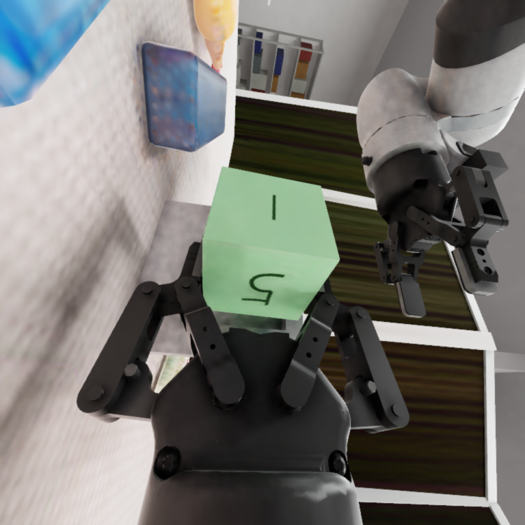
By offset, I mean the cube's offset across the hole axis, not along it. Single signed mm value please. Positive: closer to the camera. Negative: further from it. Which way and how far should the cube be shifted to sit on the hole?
3.4
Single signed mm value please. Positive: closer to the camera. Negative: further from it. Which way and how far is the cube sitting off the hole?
-3.4
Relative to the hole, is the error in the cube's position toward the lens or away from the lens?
Away from the lens
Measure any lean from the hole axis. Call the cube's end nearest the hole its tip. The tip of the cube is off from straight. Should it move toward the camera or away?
away
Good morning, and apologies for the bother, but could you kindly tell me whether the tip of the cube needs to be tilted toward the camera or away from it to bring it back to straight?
Away
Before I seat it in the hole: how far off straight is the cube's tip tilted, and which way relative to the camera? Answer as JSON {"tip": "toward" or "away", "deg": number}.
{"tip": "toward", "deg": 14}
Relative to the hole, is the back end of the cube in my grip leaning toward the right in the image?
Yes
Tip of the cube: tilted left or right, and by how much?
Left by 2°
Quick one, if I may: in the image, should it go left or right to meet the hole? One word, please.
left
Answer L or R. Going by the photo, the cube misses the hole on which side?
R
